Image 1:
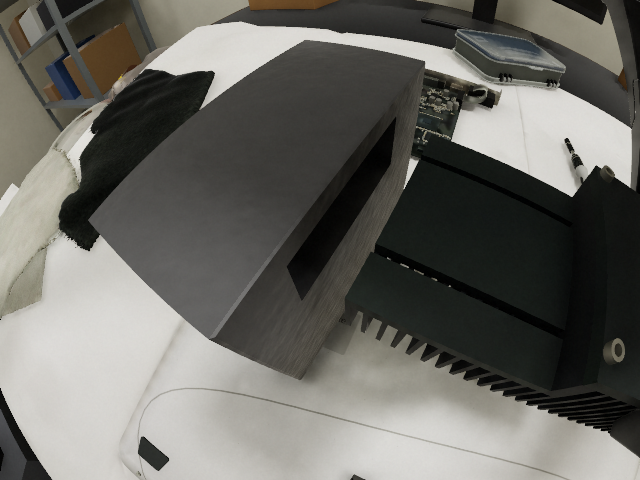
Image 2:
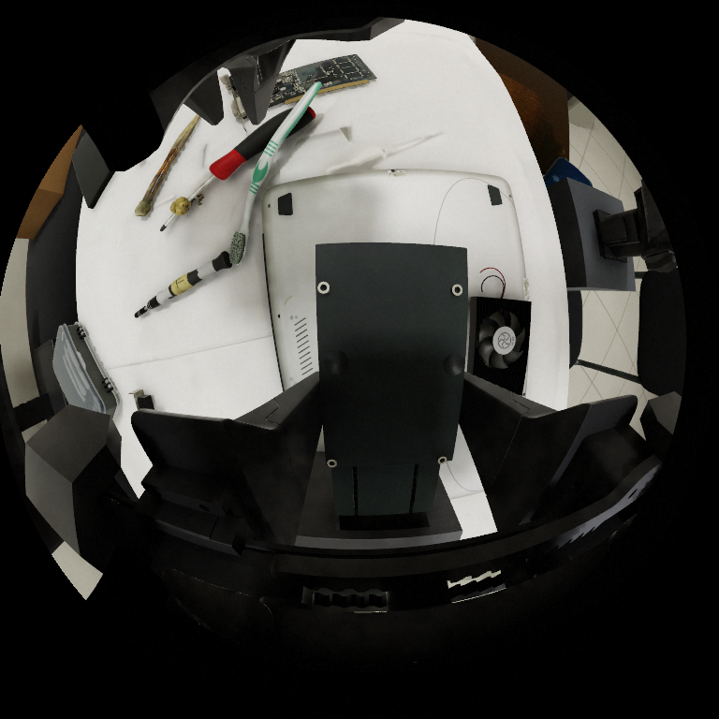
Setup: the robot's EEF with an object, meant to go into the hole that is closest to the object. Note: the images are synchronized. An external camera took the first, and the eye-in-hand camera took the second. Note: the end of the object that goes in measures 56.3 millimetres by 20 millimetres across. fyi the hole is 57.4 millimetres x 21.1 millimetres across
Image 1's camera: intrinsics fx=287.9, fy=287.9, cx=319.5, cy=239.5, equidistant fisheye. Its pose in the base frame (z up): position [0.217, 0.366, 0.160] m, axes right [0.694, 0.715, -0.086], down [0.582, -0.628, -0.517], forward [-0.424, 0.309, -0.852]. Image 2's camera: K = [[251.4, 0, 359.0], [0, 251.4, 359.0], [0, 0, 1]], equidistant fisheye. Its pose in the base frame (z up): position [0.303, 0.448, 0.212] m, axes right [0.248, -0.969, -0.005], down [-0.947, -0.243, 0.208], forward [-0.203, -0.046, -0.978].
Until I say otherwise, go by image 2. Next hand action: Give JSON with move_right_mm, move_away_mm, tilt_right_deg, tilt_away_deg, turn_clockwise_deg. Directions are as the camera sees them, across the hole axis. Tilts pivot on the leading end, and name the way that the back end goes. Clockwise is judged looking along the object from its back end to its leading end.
{"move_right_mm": 0.3, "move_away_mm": -1.6, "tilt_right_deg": 1, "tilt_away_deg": 1, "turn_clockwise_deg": 0}
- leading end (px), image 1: (395, 221)
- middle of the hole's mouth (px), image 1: (354, 200)
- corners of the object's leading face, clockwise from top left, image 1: (431, 134), (421, 179), (345, 323), (344, 298)
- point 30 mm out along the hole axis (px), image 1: (457, 245)
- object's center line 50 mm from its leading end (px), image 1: (555, 294)
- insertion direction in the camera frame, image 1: [-0.85, -0.41, 0.33]
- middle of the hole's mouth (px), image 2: (382, 518)
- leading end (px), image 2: (383, 503)
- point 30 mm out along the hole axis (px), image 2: (385, 484)
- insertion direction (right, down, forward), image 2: [0.00, 0.98, 0.21]
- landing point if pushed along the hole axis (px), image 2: (382, 516)
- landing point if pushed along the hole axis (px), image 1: (354, 203)
